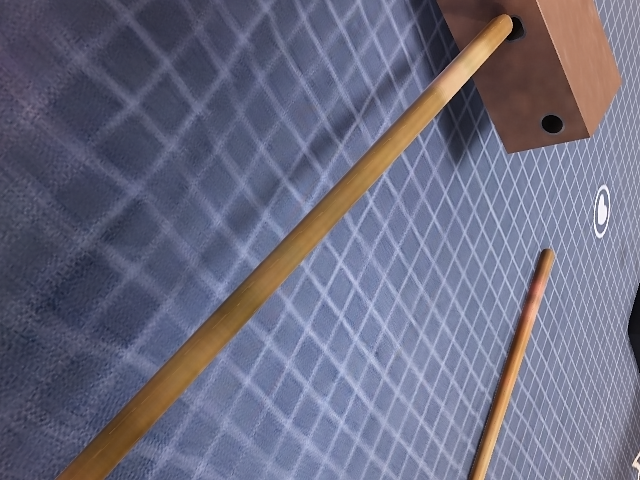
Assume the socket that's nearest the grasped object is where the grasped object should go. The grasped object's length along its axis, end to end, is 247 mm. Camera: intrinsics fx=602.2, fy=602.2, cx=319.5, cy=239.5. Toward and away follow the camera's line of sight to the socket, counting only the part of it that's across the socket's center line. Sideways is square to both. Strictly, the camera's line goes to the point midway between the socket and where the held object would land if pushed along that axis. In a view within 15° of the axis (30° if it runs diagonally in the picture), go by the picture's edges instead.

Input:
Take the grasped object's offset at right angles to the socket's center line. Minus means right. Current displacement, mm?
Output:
3 mm

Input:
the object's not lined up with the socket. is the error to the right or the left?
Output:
to the left

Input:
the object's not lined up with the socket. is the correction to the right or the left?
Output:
to the right

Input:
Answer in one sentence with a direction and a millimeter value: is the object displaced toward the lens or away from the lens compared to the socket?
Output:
It is displaced 3 mm toward the lens.
